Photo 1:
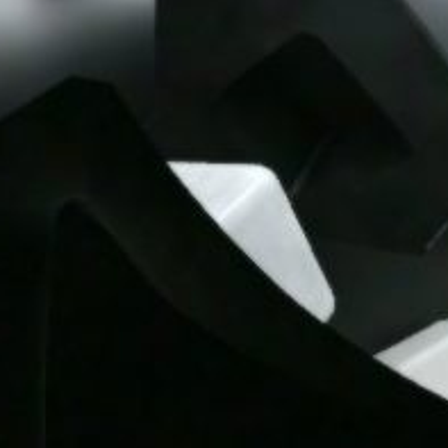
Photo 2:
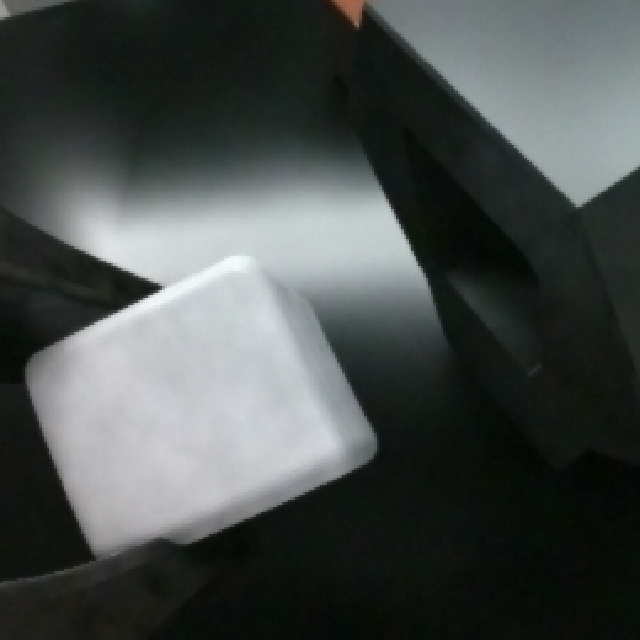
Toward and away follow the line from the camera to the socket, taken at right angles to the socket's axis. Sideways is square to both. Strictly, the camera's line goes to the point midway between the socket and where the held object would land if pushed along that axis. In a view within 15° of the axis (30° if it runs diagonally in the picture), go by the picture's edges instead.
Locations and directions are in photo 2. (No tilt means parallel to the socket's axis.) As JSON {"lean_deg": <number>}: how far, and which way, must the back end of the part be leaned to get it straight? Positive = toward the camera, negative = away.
{"lean_deg": 7}
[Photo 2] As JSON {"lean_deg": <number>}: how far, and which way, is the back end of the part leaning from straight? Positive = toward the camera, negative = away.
{"lean_deg": -7}
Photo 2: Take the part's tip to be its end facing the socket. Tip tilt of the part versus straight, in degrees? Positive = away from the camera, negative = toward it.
-7°
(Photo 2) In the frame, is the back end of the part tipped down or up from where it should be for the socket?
up
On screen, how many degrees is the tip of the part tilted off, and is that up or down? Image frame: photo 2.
6°, down
